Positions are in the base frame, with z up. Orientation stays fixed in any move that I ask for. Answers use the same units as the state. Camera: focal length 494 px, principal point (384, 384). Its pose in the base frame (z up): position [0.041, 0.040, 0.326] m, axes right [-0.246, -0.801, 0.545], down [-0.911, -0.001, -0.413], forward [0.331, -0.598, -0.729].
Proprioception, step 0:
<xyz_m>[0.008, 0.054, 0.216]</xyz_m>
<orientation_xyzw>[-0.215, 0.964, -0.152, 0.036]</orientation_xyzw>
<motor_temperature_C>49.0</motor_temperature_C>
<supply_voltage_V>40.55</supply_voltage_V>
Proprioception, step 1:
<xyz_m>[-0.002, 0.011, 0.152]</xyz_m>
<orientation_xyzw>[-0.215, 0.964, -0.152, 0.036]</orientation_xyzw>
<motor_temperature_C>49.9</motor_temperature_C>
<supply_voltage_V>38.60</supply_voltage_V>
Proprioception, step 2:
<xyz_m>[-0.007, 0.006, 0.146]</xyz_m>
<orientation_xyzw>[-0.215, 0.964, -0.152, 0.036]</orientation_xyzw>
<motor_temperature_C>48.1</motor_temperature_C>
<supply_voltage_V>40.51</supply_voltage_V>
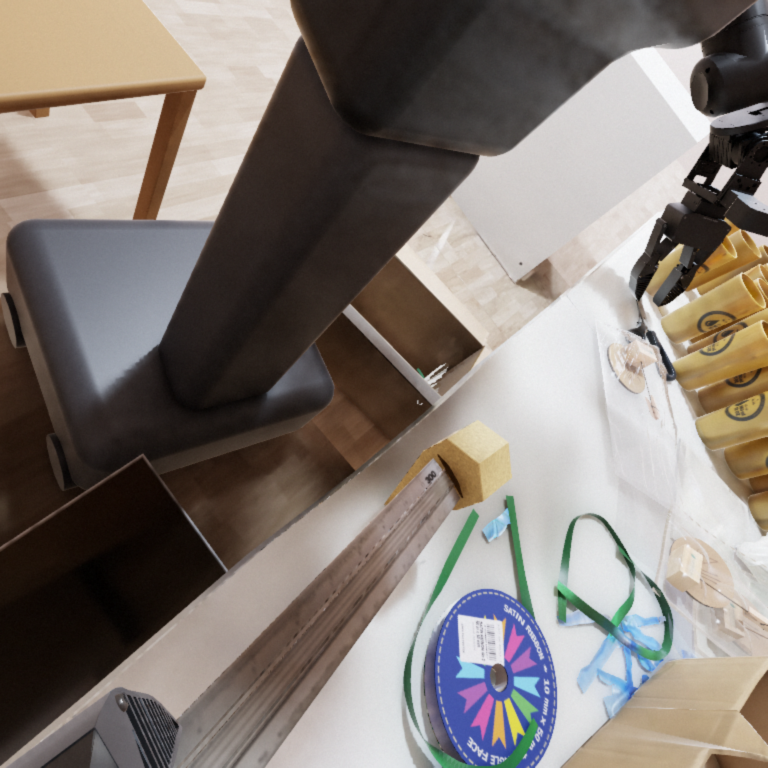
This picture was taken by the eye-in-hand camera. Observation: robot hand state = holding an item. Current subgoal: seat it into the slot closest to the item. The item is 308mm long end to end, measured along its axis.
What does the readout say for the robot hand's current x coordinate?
-0.007
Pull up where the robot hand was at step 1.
[-0.002, 0.011, 0.152]
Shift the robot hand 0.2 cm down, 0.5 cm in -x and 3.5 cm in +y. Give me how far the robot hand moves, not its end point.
[-0.005, 0.035, -0.002]
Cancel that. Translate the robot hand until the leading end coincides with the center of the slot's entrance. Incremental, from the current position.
[0.001, -0.005, 0.000]
